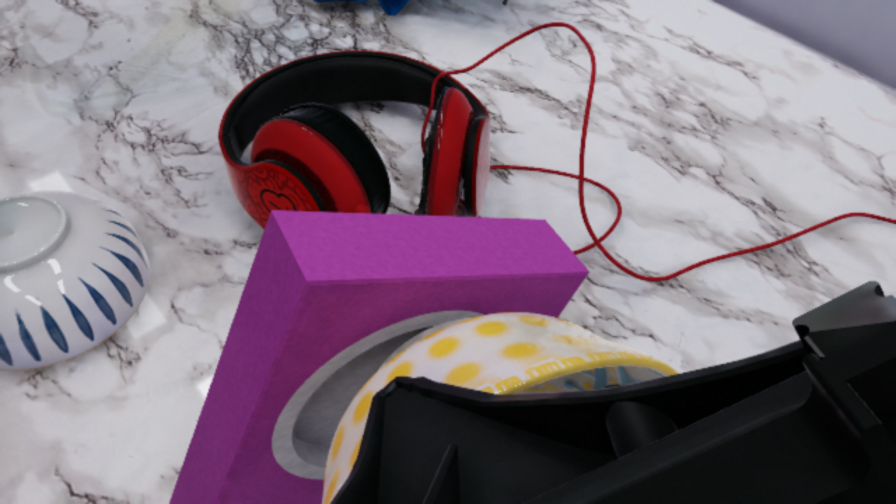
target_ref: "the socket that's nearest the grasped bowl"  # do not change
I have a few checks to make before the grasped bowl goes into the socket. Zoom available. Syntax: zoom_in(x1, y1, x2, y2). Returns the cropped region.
zoom_in(190, 24, 670, 504)
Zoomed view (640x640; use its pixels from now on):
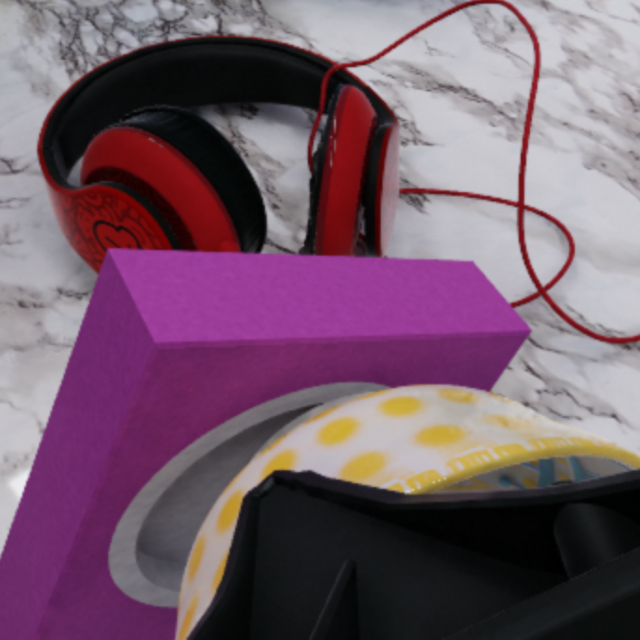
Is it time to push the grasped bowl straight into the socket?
Not yet. Swing the grasped bowl's tail end 2° to the right and 6° away from the viewer, pivoting on its leading end. Shift the grasped bowl 18 mm to the left and 10 mm away from the viewer. Then push it straight in.
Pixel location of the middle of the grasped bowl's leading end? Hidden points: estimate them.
(334, 467)
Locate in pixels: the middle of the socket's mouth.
(275, 502)
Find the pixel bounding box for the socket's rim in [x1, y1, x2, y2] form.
[135, 401, 401, 592]
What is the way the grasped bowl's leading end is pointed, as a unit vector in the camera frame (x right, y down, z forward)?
[-0.41, -0.62, 0.67]
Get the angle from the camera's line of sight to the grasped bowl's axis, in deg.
56°
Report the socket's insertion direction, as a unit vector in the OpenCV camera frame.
[-0.46, -0.66, 0.59]
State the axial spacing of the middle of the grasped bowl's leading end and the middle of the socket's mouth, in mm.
5 mm
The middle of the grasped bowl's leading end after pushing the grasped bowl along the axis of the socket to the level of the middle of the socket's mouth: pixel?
(325, 451)
